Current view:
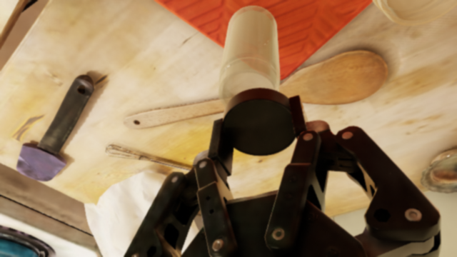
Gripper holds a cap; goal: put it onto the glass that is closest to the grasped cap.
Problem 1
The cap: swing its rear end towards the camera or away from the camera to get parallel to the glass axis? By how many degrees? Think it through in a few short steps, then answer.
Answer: Leading end at [259, 118]
10 mm back along its center line: [259, 127]
If it were straight, that would be at [259, 128]
The difference has a component of 0.8 px towards the camera
At about 1.05 px/mm, that's 0.8 / 1.05 = 0.8 mm
Its rear end leans asin(0.8 / 10) = 5° that way, so its leading end points away from the camera
Answer: 5 degrees away
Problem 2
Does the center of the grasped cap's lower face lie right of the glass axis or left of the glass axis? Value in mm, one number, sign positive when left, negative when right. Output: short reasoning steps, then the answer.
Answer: Leading end at [259, 118], glass at [248, 94]
Gap along the axis ≈ 21.4 mm
Pushed straight on, it lands at [260, 98]
Its miss has a component of 11.7 px right
Scale that way ≈ 1.35 px/mm
Offset = 11.7 / 1.35 = 8.7 mm
Answer: -8.7
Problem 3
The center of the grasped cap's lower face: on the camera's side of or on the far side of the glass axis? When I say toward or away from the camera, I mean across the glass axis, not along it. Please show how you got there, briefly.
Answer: Leading end at [259, 118], glass at [248, 94]
Gap along the axis ≈ 21.4 mm
Pushed straight on, it lands at [260, 98]
Its miss has a component of 3.5 px away from the camera
Scale that way ≈ 1.05 px/mm
Offset = 3.5 / 1.05 = 3.3 mm
Answer: Far side
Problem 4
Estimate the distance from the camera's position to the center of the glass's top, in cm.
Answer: 21.8 cm
